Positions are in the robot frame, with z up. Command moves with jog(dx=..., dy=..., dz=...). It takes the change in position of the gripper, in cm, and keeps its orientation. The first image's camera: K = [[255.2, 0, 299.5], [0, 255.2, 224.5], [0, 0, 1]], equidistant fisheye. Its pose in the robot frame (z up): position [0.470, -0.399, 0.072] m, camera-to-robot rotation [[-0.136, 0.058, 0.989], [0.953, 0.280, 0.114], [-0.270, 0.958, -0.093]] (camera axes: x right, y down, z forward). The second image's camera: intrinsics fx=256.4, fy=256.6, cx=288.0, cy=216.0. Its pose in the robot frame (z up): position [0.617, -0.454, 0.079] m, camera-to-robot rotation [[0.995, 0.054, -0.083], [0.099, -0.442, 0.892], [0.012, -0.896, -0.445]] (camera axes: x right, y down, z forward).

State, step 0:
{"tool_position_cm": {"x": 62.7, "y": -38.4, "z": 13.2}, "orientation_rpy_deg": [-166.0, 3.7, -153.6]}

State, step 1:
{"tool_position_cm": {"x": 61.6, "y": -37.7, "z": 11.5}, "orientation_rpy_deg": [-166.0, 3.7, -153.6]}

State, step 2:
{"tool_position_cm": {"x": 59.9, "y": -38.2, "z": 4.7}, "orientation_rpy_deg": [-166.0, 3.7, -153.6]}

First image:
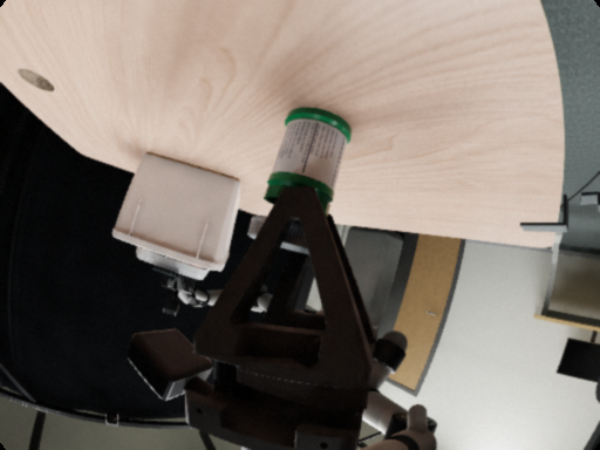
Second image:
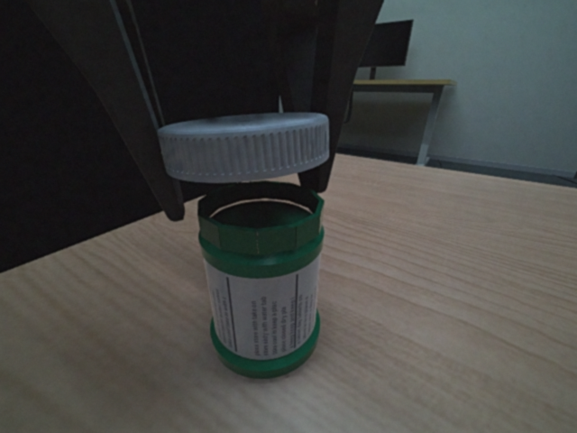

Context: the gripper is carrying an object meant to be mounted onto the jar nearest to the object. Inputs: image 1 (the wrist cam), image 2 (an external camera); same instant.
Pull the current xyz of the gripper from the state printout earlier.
{"x": 59.9, "y": -38.2, "z": 4.7}
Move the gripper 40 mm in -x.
jog(dx=-4.0, dy=0.0, dz=0.0)
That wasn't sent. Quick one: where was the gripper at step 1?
{"x": 61.6, "y": -37.7, "z": 11.5}
